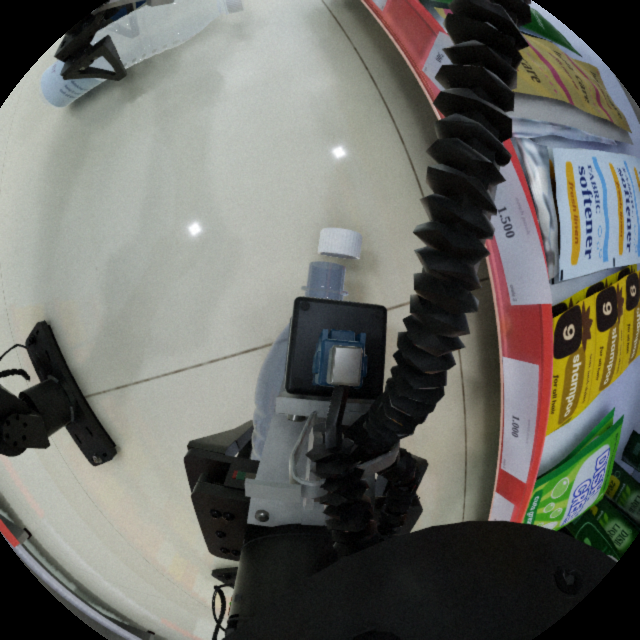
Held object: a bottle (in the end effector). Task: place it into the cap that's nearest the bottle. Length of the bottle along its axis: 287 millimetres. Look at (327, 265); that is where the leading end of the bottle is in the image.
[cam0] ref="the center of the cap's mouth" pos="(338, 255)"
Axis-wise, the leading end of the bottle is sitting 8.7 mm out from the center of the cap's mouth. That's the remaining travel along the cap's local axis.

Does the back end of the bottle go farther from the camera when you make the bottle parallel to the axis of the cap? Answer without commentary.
yes

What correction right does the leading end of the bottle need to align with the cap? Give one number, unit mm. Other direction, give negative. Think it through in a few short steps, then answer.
Leading end at (327, 265), cap at (338, 255)
Gap along the axis ≈ 8.7 mm
Pushed straight in, it lands at (329, 253)
Its miss has a component of 9.5 px left
Scale that way ≈ 1.45 px/mm
Offset = 9.5 / 1.45 = 6.6 mm
Final answer: 6.6

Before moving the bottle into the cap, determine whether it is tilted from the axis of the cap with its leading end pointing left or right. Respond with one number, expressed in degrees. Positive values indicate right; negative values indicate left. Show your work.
Leading end at (327, 265)
10 mm back along its center line: (325, 280)
If it were straight, that would be at (325, 280)
The difference has a component of 0.3 px right
At about 1.48 px/mm, that's 0.3 / 1.48 = 0.2 mm
Its back end leans asin(0.2 / 10) = 1° that way, so its leading end points left
Final answer: -1
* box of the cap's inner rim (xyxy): [319, 252, 357, 259]
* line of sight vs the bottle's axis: 78°
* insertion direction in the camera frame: [0.14, -0.98, -0.15]
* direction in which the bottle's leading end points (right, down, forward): [0.12, -0.99, 0.00]
